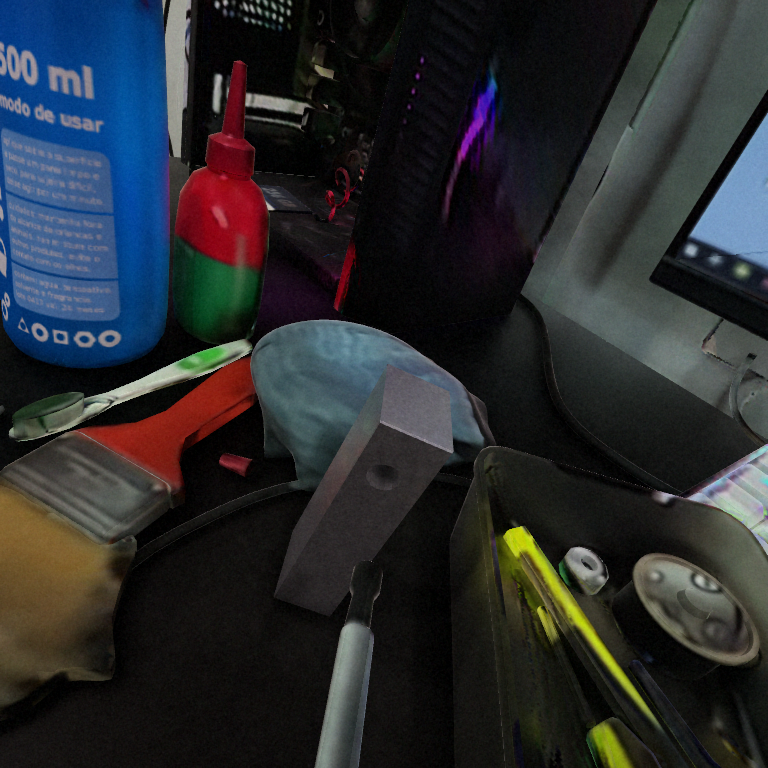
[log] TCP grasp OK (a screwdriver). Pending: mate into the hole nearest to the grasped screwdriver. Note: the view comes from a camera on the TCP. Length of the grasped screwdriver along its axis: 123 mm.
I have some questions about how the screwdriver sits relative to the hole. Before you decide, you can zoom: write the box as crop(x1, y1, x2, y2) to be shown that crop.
crop(150, 388, 530, 768)
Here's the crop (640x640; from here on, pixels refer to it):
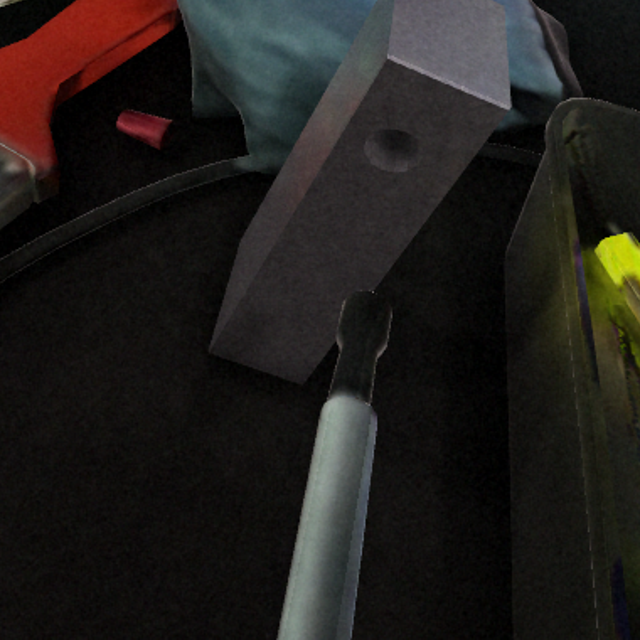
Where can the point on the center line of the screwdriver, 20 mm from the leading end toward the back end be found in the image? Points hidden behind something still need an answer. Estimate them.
[342, 468]
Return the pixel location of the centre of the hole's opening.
[393, 151]
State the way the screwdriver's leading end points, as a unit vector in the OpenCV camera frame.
[0.10, -0.45, 0.89]
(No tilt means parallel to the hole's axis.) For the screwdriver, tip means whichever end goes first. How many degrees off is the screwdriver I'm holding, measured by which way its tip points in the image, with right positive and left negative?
1.8°
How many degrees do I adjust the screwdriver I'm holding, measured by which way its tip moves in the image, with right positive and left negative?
-1.8°
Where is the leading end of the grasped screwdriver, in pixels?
[367, 305]
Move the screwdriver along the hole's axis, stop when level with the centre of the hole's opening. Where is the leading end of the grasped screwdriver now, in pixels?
[386, 150]
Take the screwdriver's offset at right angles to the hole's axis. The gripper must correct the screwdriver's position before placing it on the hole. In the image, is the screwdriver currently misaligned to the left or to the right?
To the left
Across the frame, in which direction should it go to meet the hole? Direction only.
right
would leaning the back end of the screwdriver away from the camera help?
yes
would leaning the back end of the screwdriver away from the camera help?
yes
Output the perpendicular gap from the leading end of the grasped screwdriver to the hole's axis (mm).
1
